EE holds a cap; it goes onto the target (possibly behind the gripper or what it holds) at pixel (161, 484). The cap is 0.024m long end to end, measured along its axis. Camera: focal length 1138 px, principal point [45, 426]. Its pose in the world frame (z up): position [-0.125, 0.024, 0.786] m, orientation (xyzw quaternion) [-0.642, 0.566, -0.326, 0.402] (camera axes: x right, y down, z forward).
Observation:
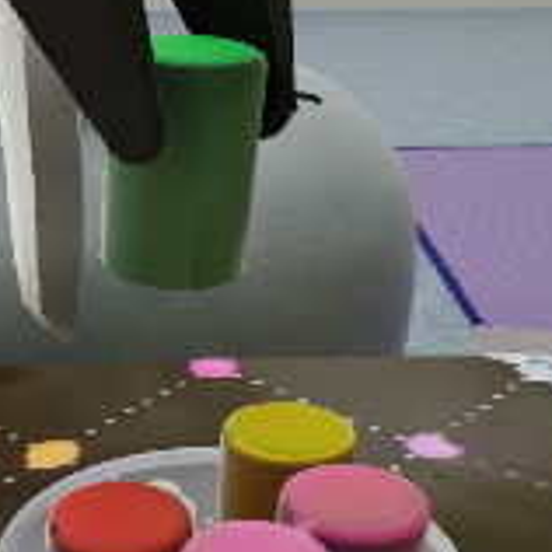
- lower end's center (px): [172, 260]
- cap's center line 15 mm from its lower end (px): [182, 130]
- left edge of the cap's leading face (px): [100, 257]
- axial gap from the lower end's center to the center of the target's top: 30.6 mm
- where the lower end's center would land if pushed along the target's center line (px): [168, 491]
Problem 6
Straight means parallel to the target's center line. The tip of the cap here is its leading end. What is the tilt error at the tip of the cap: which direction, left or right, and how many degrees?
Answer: Left, 3°
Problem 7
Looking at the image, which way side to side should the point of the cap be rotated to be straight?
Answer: Right
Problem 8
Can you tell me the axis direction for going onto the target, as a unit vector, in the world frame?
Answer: [0.00, 0.00, -1.00]
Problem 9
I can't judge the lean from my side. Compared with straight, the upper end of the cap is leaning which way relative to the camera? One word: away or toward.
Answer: toward
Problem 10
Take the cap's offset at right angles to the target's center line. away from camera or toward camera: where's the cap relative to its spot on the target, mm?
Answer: toward camera, 1.5 mm
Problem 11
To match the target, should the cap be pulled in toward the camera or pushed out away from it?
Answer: Pushed out
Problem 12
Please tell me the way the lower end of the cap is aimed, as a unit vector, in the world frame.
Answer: [0.05, 0.06, -1.00]
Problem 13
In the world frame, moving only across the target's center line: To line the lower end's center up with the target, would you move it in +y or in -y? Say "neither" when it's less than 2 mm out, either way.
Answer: neither
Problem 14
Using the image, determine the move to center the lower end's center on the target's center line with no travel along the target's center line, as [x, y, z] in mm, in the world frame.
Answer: [1.5, 1.0, 0.0]
